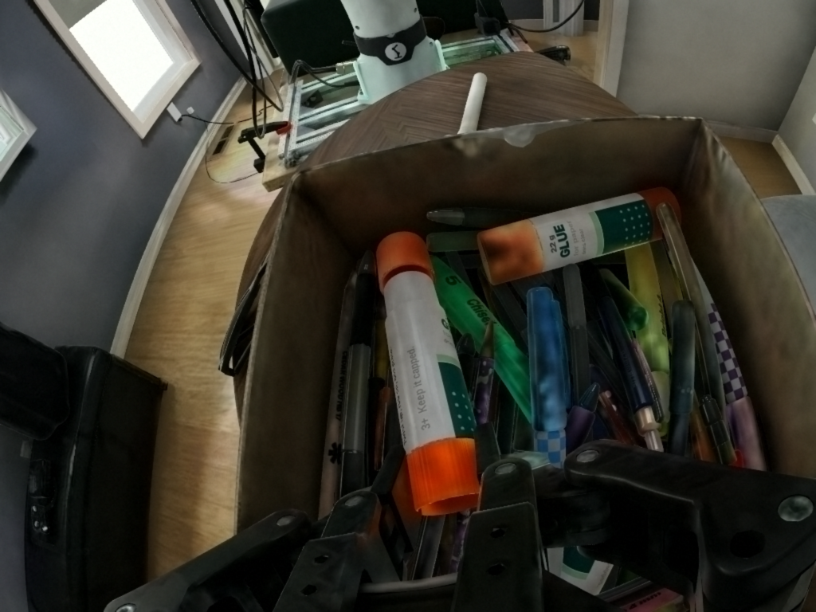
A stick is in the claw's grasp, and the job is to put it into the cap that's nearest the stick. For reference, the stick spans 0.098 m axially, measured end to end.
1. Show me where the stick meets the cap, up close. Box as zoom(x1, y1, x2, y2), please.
zoom(250, 240, 480, 470)
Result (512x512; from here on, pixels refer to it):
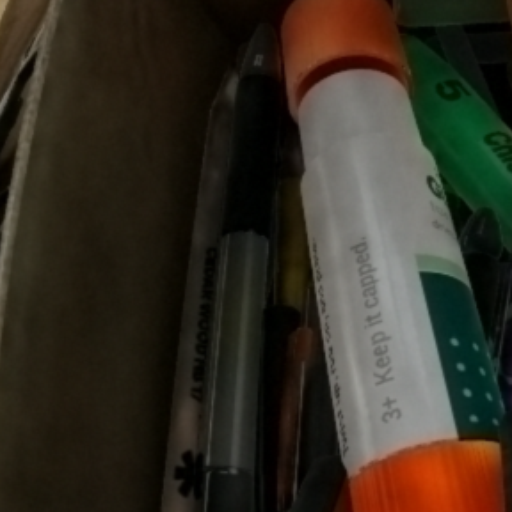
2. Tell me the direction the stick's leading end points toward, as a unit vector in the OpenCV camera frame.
[-0.15, -0.72, 0.68]
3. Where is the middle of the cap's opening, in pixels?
(351, 99)
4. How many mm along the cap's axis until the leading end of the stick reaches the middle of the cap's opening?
2.2 mm
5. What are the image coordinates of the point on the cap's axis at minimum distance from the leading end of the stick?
(353, 106)
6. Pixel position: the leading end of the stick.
(354, 111)
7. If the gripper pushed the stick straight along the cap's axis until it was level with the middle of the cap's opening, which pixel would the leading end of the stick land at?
(352, 104)
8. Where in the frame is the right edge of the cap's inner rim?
(408, 88)
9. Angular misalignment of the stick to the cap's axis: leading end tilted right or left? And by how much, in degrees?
left, 1 degree
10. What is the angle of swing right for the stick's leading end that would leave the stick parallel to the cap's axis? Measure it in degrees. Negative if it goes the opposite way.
1
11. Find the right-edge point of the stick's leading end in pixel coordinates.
(409, 100)
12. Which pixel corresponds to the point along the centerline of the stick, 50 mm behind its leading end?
(398, 315)
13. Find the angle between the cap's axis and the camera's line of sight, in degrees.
44 degrees
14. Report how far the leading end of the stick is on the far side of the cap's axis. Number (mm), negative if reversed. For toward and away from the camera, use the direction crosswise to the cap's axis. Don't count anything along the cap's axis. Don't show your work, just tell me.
1.5
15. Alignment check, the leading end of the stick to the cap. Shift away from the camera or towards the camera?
towards
